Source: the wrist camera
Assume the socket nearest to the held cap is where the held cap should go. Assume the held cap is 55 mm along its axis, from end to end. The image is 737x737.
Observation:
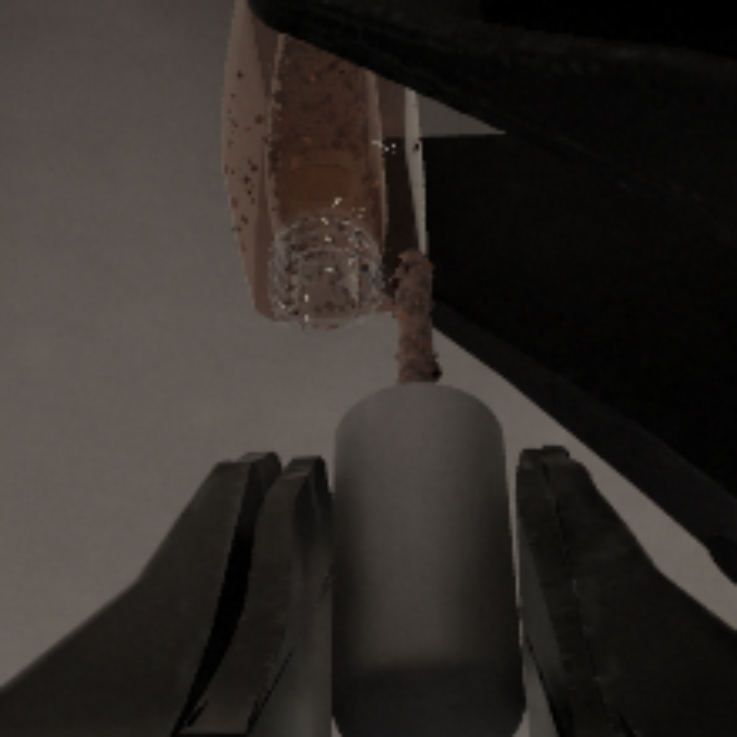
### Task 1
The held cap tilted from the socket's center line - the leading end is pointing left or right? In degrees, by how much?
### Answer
1° left

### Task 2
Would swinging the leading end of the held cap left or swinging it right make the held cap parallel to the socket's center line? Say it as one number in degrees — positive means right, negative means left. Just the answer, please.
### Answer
1

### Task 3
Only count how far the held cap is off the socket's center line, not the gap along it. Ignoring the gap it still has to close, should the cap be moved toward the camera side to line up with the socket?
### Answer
No

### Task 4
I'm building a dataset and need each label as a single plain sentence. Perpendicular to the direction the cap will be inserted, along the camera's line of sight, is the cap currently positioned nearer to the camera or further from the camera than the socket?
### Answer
It is positioned nearer to the camera.

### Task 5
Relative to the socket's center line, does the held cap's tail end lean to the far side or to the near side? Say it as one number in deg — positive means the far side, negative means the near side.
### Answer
-2

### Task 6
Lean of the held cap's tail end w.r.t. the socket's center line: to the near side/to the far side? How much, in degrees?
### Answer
2° to the near side

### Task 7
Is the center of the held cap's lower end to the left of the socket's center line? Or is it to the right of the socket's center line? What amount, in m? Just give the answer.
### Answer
0.009 m right

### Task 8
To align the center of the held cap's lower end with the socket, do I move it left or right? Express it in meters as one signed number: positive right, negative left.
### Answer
-0.009

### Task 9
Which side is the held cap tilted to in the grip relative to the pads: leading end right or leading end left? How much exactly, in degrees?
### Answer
1° left
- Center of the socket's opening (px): (324, 305)
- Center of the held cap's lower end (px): (411, 261)
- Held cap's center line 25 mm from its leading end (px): (418, 445)
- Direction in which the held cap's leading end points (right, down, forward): [-0.06, -0.64, 0.76]
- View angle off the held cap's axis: 40°
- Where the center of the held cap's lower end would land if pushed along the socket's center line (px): (411, 245)
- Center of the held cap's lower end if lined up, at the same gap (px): (323, 322)
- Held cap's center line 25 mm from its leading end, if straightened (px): (413, 451)
